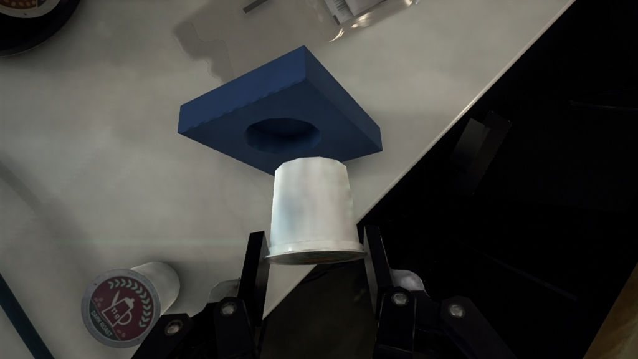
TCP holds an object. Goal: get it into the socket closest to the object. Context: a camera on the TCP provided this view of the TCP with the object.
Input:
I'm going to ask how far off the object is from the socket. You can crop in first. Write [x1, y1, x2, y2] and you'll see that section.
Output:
[190, 30, 450, 290]
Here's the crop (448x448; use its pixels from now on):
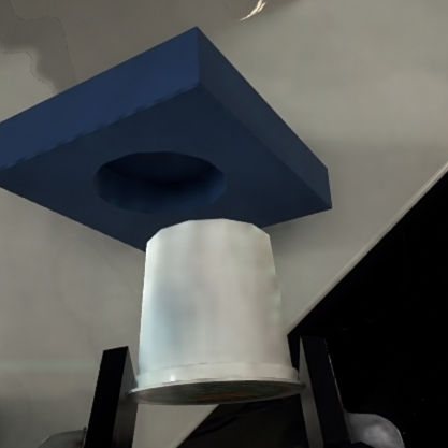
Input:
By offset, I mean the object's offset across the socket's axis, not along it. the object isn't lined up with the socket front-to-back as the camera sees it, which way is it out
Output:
back, away from the camera
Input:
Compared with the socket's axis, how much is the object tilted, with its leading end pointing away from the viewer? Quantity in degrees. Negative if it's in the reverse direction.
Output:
0
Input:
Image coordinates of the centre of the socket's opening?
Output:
(160,186)
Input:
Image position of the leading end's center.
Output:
(208,242)
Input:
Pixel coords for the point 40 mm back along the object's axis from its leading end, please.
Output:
(215,374)
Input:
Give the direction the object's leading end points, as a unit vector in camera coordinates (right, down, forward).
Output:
[-0.05, -0.94, 0.35]
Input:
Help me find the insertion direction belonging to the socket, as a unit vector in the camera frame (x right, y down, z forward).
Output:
[-0.05, -0.94, 0.35]
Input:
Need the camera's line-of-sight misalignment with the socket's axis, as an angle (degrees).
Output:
62°
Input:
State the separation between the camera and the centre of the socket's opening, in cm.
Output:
17.2 cm
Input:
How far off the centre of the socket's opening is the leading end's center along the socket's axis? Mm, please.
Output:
15.0 mm
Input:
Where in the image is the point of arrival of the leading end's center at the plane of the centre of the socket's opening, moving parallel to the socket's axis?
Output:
(206,198)
